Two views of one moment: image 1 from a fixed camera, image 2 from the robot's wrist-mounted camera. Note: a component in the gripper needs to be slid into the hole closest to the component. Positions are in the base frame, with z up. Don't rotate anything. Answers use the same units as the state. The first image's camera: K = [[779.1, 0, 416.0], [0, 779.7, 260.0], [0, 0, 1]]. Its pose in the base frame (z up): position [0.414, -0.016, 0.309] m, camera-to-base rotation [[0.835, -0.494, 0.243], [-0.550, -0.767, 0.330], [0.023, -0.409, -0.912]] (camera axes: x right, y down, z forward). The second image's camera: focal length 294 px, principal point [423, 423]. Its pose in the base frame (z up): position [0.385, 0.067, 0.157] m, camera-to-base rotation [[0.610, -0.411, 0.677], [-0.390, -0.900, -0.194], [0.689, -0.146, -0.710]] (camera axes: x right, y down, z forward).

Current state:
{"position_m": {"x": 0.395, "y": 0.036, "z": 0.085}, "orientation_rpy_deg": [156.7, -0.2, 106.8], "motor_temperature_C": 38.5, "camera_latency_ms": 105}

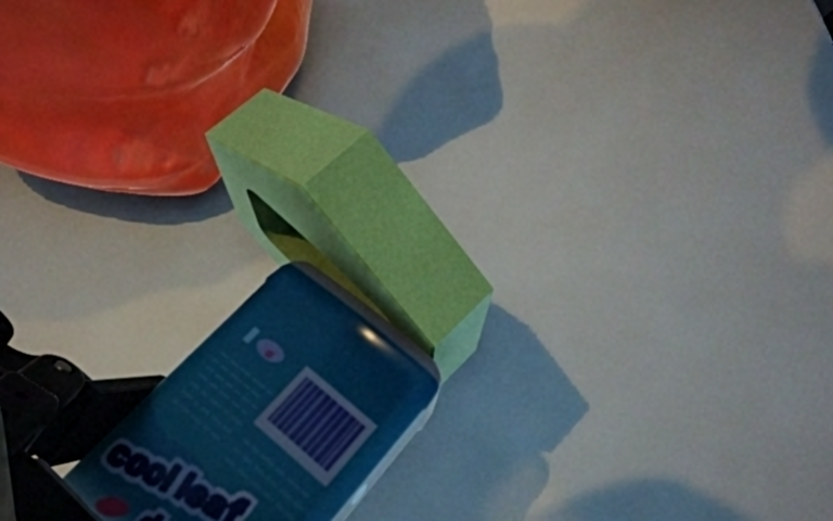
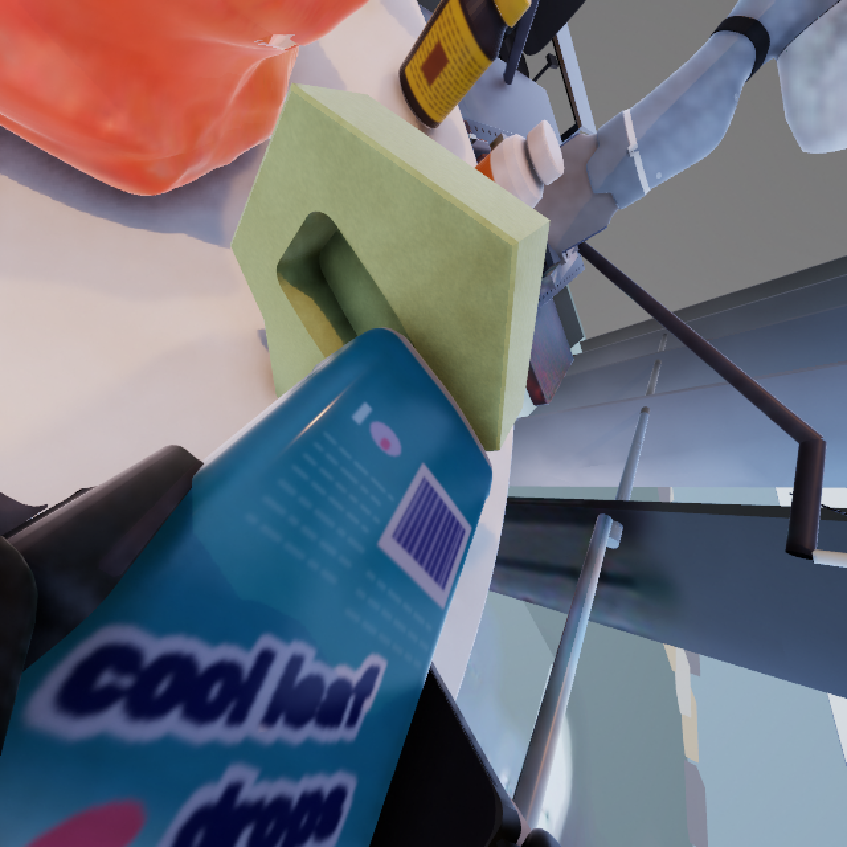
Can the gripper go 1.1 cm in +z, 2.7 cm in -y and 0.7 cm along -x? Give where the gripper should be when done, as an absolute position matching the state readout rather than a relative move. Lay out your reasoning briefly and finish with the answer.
Now at {"x": 0.395, "y": 0.036, "z": 0.085}
Move by {"x": -0.007, "y": -0.027, "z": 0.011}
x: 0.395 - 0.007 = 0.388
y: 0.036 - 0.027 = 0.009
z: 0.085 + 0.011 = 0.096
So: {"x": 0.388, "y": 0.009, "z": 0.096}
